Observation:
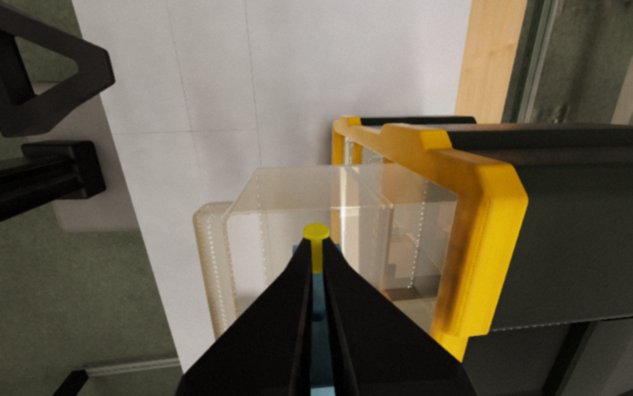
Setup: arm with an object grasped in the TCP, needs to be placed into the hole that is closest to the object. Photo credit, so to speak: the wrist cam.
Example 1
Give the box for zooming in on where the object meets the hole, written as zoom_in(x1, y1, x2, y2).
zoom_in(220, 210, 390, 380)
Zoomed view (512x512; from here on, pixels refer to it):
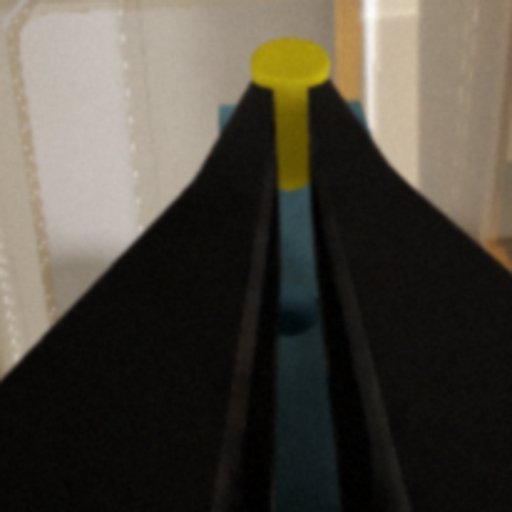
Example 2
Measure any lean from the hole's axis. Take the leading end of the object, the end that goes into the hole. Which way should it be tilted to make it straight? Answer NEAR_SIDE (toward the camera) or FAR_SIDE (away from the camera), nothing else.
NEAR_SIDE
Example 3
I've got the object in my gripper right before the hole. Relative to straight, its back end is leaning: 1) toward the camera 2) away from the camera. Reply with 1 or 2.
1
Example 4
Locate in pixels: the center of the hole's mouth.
[286, 308]
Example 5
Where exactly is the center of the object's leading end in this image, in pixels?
[289, 181]
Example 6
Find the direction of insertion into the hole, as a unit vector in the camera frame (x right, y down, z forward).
[-0.02, 0.94, 0.34]
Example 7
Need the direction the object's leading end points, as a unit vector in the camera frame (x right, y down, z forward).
[-0.01, 0.88, 0.47]
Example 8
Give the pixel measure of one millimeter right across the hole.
5.8
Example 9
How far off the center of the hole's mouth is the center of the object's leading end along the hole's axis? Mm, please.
25.6 mm
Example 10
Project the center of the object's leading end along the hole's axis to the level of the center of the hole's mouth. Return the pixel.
[286, 306]
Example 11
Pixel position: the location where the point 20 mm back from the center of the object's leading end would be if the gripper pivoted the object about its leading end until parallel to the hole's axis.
[291, 71]
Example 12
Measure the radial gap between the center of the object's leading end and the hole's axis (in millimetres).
0.5 mm
